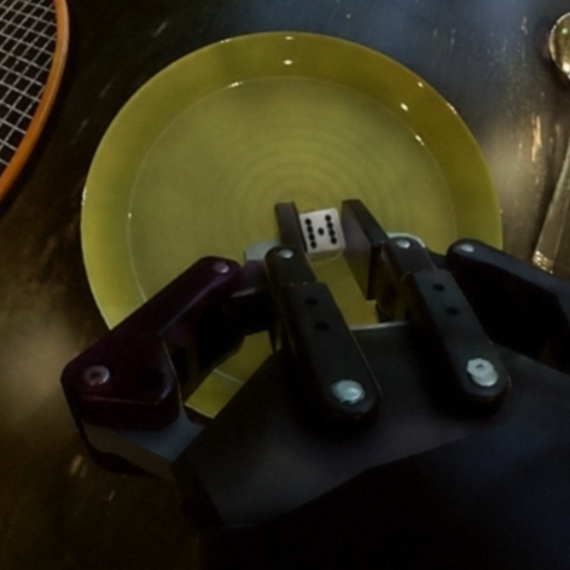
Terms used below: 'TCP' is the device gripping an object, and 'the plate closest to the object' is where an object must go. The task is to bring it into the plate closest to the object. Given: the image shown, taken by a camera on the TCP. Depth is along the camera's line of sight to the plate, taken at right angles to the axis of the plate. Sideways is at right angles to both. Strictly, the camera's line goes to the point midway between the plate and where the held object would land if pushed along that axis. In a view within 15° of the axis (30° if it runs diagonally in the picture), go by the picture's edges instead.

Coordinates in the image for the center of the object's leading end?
(314, 244)

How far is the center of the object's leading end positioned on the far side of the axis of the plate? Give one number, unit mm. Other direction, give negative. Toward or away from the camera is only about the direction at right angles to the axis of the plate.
-15.3

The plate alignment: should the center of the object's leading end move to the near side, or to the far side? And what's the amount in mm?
Far side, 15.3 mm

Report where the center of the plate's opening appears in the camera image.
(303, 203)

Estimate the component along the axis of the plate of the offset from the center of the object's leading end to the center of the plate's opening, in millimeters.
2.9 mm

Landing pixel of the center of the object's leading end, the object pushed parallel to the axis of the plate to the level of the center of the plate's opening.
(313, 246)

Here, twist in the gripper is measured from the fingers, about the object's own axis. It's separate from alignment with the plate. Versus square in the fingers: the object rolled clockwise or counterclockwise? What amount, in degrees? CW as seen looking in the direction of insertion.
Counterclockwise, 8°

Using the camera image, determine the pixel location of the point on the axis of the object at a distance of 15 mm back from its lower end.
(320, 232)

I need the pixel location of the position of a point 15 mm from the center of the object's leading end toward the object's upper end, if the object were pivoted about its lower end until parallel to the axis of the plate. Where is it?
(321, 232)
